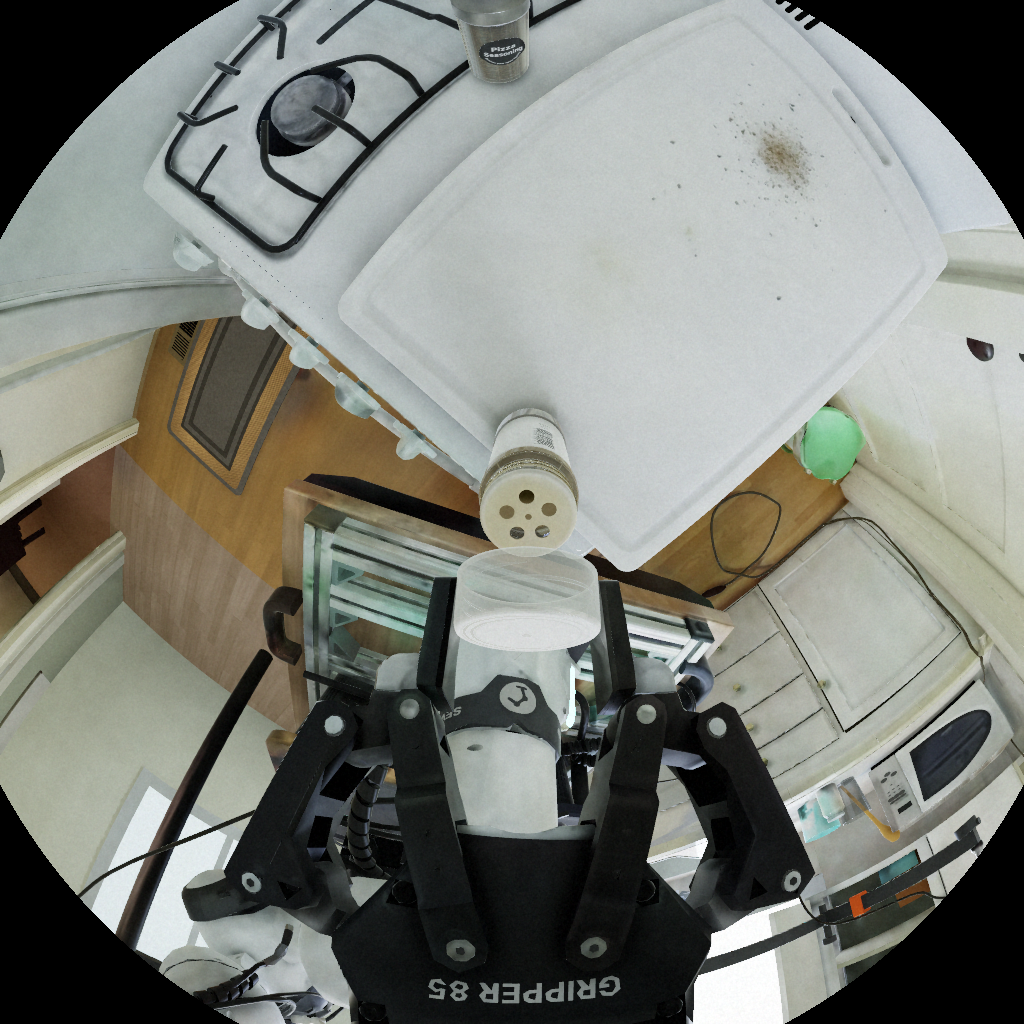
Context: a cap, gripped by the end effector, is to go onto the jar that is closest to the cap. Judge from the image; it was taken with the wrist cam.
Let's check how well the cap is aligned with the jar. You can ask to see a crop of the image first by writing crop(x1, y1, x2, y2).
crop(400, 420, 670, 690)
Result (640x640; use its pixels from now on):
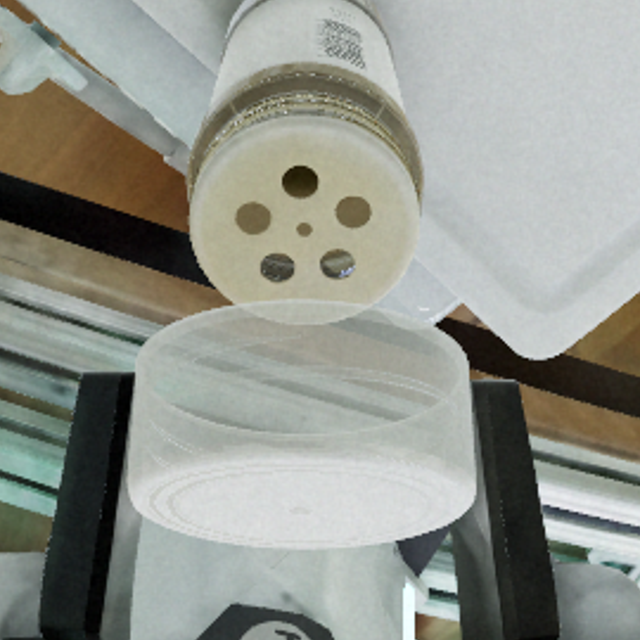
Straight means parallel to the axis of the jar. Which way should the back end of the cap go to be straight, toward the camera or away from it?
Toward the camera, by 29°.
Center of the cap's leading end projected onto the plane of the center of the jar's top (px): (303, 230)
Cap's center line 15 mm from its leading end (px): (300, 486)
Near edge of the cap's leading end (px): (302, 298)
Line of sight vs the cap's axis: 66°
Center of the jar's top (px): (304, 230)
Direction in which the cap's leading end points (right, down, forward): [0.03, -0.84, 0.55]
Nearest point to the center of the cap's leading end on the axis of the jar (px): (303, 377)
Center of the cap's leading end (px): (301, 378)
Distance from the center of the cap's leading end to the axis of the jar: 0.2 mm
